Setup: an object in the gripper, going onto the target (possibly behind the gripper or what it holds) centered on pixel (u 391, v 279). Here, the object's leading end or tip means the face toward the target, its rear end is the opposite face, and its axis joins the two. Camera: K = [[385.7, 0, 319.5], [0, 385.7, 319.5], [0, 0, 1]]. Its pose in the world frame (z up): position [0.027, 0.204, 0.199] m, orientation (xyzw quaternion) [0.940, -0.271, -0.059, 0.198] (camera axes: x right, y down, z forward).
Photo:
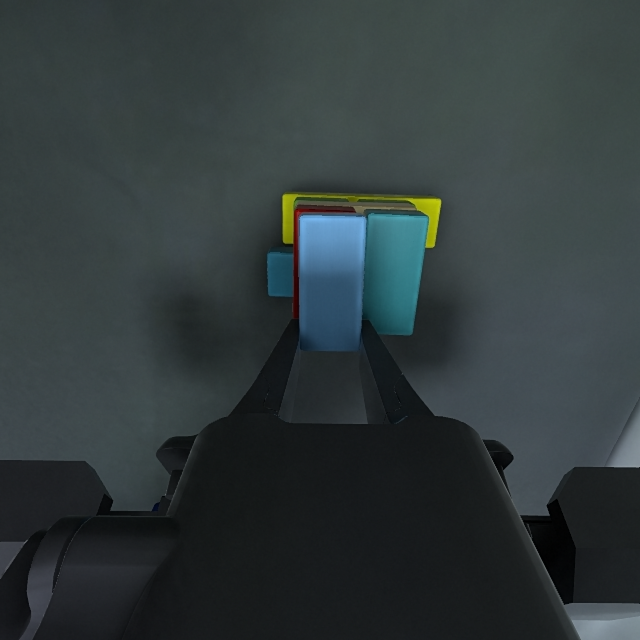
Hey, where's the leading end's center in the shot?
(330, 278)
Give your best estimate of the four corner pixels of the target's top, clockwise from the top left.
(366, 212), (431, 215), (413, 336), (356, 335)
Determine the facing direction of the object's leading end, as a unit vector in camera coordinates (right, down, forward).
[0.00, -0.33, 0.94]
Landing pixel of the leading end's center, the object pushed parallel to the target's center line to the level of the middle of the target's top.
(330, 276)
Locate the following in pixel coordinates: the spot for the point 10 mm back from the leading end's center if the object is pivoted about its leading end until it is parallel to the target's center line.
(330, 286)
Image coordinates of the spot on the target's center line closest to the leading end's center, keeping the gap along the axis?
(392, 281)
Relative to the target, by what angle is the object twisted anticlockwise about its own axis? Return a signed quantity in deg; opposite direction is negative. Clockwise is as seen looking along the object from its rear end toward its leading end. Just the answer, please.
+1
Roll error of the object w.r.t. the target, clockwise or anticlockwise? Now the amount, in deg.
1° anticlockwise
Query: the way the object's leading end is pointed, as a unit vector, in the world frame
[-0.04, -0.06, -1.00]
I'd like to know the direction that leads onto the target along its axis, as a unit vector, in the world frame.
[0.00, 0.00, -1.00]
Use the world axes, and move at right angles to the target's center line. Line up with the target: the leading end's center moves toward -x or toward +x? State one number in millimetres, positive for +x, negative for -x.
+22
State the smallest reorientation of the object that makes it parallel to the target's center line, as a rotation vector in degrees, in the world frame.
[4, -2, 0]
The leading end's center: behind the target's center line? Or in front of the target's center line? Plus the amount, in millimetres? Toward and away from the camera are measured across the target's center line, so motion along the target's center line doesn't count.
10 mm in front
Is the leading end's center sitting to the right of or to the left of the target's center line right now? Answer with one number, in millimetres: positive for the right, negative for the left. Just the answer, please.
-25
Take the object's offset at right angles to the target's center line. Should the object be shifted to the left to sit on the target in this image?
No
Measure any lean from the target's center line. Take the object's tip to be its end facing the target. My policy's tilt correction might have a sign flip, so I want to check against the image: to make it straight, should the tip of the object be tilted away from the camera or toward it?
The tip should be tilted toward the camera.
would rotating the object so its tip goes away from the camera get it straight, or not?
no
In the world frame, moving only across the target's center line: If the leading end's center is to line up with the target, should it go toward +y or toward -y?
-y
